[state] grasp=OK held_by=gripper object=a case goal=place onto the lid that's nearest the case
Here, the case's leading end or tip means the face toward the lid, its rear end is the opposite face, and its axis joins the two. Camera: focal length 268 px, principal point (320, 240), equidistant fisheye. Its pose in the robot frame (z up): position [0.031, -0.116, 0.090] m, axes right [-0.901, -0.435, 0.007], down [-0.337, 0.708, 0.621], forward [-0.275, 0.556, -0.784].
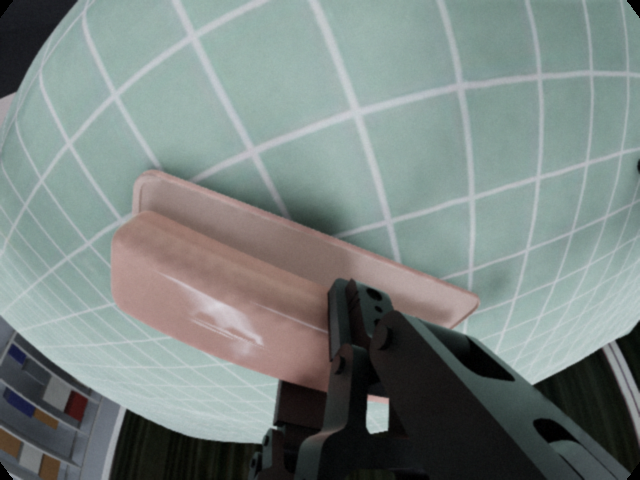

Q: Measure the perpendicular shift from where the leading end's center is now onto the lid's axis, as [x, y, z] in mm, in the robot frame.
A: [3.3, -8.1, 0.0]
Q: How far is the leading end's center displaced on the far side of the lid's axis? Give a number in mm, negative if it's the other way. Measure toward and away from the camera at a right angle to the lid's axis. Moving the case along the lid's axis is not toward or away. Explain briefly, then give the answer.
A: Leading end at (326, 330), lid at (326, 284)
Gap along the axis ≈ 20.1 mm
Pushed straight on, it lands at (325, 296)
Its miss has a component of 11.6 px away from the camera
Scale that way ≈ 1.33 px/mm
Offset = 11.6 / 1.33 = 8.7 mm
Final answer: +8.7
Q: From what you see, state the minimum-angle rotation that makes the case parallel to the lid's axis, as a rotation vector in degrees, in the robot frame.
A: [-11, -6, 0]
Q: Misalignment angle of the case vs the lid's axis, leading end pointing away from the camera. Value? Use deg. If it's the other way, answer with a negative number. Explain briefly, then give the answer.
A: Leading end at (326, 330)
20 mm back along its center line: (326, 364)
If it were straight, that would be at (327, 370)
The difference has a component of 4.5 px towards the camera
At about 0.99 px/mm, that's 4.5 / 0.99 = 4.5 mm
Its rear end leans asin(4.5 / 20) = 13° that way, so its leading end points away from the camera
Final answer: +13
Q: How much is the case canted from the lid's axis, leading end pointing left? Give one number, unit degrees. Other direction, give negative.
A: 0
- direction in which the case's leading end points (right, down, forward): [0.00, -0.43, 0.90]
